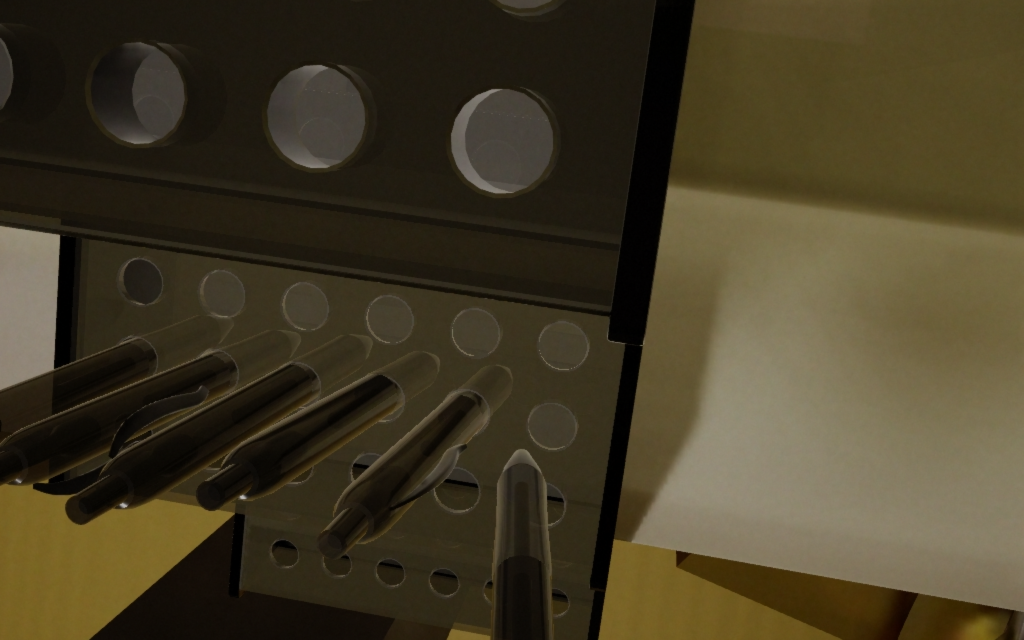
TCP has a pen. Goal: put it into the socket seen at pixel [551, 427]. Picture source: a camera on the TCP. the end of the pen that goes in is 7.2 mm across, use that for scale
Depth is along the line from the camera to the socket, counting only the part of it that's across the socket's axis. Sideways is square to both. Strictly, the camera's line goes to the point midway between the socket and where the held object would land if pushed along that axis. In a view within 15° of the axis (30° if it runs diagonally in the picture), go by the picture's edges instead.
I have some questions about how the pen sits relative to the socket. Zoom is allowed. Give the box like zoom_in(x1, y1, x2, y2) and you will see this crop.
zoom_in(460, 340, 650, 530)
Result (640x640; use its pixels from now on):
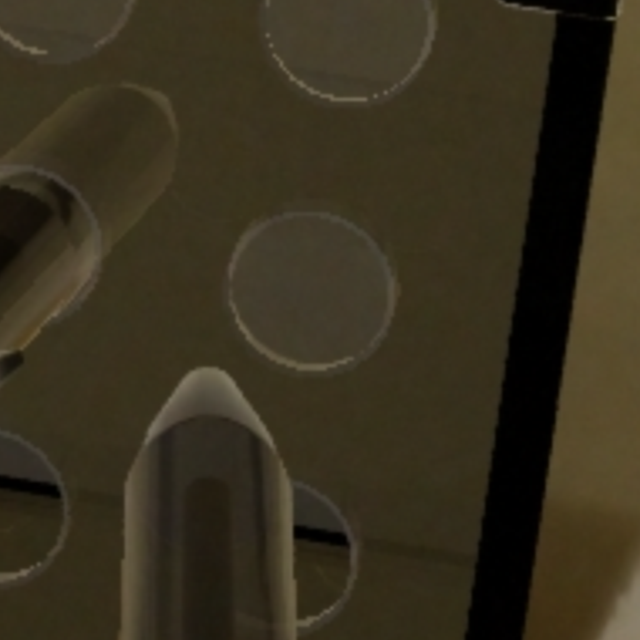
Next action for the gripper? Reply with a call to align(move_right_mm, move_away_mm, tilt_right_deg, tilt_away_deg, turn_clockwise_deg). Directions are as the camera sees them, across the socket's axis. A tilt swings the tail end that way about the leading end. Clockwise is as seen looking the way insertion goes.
align(3.8, -7.0, -10, -5, 0)
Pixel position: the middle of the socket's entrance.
(308,294)
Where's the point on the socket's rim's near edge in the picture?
(340,223)
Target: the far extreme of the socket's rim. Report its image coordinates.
(277,364)
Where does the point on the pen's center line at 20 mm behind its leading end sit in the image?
(208,519)
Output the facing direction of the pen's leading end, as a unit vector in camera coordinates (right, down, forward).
[0.01, -0.30, 0.95]
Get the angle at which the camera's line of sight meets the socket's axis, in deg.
16
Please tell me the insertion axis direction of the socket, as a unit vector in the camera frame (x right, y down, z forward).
[0.14, -0.16, 0.98]
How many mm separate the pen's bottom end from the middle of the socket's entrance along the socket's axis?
6.3 mm
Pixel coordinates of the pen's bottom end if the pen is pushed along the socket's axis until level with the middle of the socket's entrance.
(219,361)
